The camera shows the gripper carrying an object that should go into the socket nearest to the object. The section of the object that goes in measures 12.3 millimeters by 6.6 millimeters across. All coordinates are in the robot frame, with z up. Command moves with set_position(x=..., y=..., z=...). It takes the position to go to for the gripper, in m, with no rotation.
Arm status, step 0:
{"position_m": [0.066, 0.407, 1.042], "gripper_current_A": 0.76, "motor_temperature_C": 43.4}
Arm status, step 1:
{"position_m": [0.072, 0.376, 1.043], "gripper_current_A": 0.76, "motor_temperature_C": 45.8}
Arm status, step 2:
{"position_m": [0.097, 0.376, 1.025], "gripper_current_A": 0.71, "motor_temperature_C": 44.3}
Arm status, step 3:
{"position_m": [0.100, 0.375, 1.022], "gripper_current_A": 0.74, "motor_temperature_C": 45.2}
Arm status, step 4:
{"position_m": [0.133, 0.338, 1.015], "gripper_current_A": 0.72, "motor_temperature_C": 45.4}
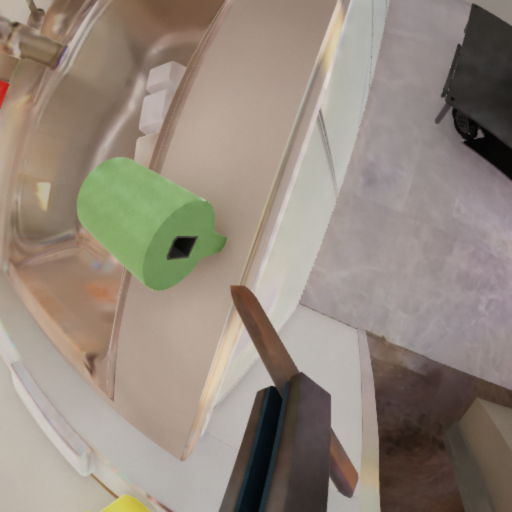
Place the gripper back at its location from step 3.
set_position(x=0.100, y=0.375, z=1.022)
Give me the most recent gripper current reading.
0.72 A
